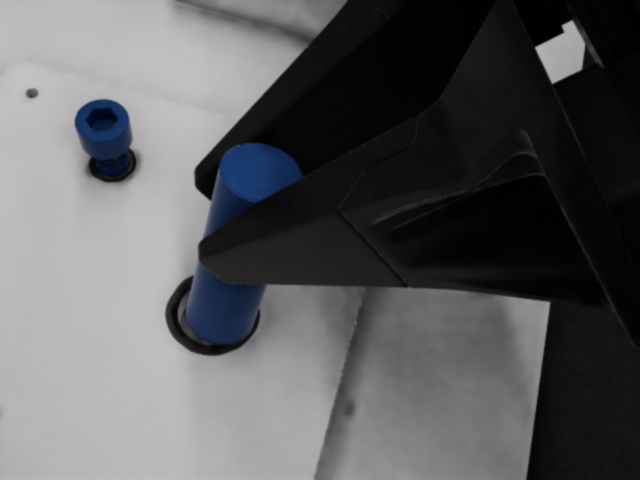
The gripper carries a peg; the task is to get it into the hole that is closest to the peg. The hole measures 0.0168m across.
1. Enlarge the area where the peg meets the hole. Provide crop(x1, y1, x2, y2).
crop(120, 160, 400, 440)
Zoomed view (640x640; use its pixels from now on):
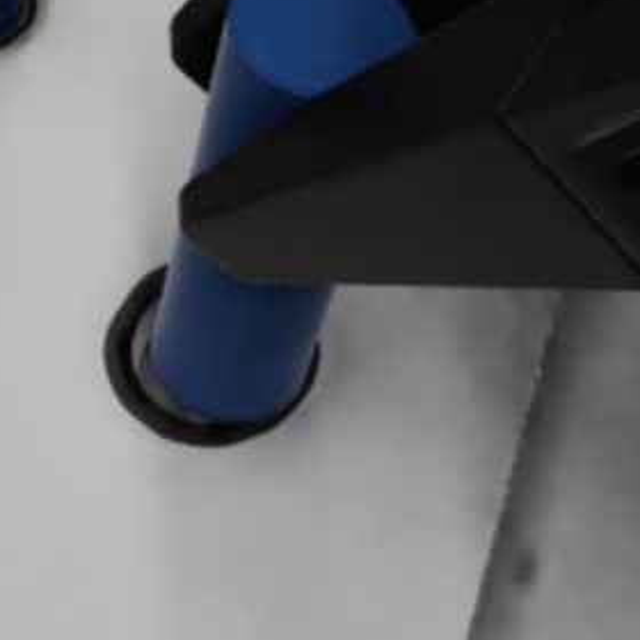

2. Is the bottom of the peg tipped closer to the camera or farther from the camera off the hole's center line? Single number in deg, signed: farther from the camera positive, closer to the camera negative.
-10.0

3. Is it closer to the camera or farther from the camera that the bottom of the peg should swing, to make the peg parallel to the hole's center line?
Farther

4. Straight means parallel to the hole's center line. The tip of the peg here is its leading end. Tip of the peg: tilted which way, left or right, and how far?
11.0° to the left

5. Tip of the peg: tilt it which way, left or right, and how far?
11.0° to the right

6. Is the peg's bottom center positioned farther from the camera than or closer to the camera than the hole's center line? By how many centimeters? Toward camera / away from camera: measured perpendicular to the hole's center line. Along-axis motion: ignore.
Closer, 0.27 cm
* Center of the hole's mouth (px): [214, 346]
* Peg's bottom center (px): [228, 359]
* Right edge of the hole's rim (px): [296, 340]
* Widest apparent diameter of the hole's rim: 165 px
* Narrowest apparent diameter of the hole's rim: 149 px
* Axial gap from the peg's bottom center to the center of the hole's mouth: 0.27 cm
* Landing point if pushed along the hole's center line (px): [228, 369]
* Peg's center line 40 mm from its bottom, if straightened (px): [217, 169]
